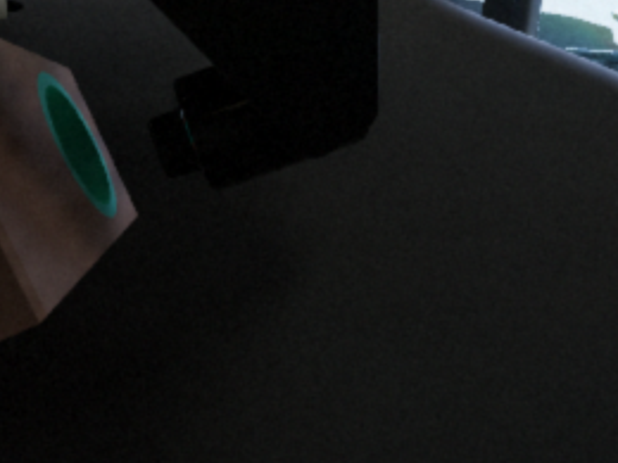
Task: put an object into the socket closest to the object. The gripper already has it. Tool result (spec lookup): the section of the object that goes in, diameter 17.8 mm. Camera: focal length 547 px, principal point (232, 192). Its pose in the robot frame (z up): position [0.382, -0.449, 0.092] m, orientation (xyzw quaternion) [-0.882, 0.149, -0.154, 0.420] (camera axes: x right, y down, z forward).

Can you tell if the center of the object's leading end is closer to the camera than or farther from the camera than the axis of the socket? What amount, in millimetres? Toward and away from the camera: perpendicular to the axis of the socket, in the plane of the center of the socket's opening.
2.5 mm farther
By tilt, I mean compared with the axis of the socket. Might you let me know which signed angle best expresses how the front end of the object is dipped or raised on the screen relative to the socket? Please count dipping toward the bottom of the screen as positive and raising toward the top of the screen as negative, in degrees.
-4°
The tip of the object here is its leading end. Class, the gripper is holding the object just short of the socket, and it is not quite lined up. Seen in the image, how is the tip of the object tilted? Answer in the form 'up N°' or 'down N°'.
up 4°
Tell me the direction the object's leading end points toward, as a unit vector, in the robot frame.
[-0.91, 0.14, -0.39]
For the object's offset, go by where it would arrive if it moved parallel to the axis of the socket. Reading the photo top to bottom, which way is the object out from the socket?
Toward the bottom
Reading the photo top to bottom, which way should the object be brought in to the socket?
Toward the top
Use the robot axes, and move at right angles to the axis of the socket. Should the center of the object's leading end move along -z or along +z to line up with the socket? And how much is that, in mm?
5.1 mm +z
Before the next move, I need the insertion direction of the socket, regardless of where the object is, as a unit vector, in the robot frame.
[-0.88, 0.13, -0.46]
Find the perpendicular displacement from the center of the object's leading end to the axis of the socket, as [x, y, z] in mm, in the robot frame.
[-2.5, 1.1, 5.1]
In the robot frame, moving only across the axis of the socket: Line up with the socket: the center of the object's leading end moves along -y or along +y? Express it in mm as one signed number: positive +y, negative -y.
1.1
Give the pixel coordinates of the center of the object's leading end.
(158, 150)
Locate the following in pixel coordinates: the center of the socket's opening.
(80, 145)
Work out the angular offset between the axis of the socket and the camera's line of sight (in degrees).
77
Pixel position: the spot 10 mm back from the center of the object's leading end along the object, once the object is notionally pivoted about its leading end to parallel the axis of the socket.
(220, 123)
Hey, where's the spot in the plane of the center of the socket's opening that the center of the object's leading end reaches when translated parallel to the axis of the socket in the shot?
(99, 176)
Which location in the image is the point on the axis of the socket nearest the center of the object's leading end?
(141, 118)
